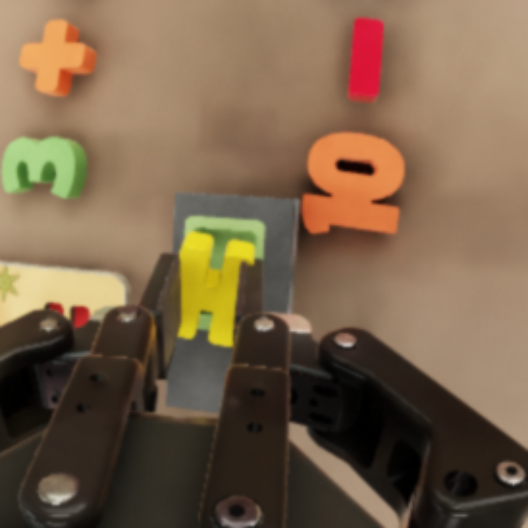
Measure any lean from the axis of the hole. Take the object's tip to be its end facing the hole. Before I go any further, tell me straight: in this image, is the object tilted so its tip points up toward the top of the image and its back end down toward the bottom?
Yes
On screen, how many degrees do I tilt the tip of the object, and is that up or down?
18.3°, down
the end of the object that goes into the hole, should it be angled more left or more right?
right
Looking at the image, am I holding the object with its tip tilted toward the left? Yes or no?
Yes
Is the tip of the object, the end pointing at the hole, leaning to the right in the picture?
No
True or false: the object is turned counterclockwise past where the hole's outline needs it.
False
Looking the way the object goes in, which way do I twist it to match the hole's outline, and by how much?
Counterclockwise, 9.3°
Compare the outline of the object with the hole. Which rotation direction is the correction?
Counterclockwise
